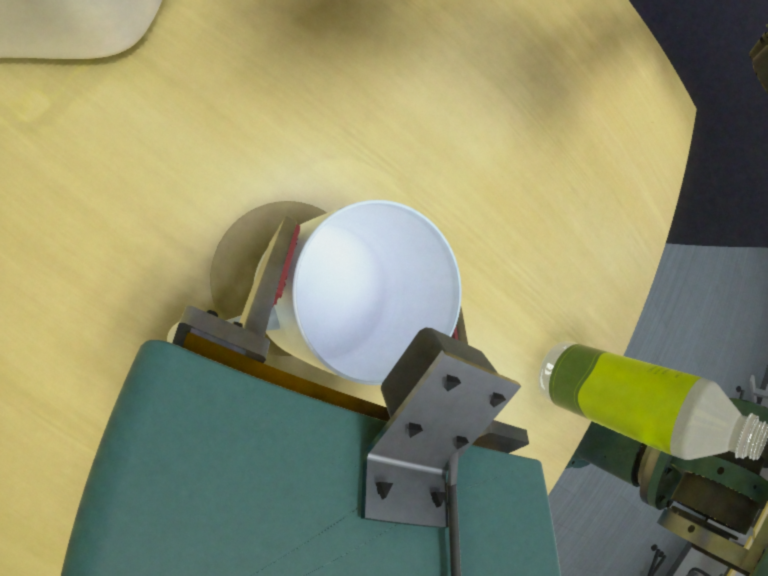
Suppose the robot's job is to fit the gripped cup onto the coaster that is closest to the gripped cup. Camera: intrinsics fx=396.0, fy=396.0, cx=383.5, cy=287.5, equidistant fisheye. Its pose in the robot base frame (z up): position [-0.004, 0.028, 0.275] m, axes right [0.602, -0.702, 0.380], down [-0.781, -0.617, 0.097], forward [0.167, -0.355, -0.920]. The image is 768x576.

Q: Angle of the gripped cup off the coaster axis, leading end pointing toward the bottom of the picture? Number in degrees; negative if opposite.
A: +6

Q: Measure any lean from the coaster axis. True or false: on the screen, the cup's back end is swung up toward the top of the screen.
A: True

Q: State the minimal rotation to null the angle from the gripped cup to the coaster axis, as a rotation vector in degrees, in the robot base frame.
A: [1, -6, 0]

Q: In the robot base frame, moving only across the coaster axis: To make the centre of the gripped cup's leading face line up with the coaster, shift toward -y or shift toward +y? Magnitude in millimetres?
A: +y, 18.9 mm

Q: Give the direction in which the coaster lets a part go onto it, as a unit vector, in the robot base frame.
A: [0.00, 0.00, -1.00]

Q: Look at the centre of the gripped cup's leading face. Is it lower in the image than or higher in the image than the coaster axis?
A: lower

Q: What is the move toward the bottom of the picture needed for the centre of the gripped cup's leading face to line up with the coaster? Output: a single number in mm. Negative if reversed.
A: -7.2

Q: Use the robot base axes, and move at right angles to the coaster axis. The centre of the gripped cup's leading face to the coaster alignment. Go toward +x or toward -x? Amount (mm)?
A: -x, 6.7 mm

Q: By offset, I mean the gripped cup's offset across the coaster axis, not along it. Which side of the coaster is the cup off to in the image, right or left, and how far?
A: Right, 18.7 mm

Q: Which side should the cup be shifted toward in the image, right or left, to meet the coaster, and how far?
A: Left, 18.7 mm

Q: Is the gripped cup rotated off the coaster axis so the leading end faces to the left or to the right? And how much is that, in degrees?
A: left, 3 degrees

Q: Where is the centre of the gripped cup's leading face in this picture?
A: x=321, y=291

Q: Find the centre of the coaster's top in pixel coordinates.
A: x=288, y=279

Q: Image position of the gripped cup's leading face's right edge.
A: x=384, y=288

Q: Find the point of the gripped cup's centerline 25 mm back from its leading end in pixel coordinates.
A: x=334, y=291

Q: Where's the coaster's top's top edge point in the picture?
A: x=288, y=200

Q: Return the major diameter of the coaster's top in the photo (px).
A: 156 px

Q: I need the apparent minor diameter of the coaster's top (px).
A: 151 px

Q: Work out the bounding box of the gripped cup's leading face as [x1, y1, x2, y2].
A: [253, 223, 383, 360]

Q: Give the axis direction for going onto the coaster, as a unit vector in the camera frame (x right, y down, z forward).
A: [-0.38, -0.10, 0.92]

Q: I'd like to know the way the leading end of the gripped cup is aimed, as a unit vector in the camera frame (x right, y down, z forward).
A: [-0.43, 0.00, 0.90]

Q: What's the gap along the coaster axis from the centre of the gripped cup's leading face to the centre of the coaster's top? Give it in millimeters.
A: Can't tell exactly from nearly end-on: roughly 8 to 34 mm. A look from the side would help.

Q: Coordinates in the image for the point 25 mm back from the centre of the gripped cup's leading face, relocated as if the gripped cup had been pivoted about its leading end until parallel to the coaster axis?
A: x=331, y=296

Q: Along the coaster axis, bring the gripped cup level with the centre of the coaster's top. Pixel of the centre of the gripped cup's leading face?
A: x=317, y=289
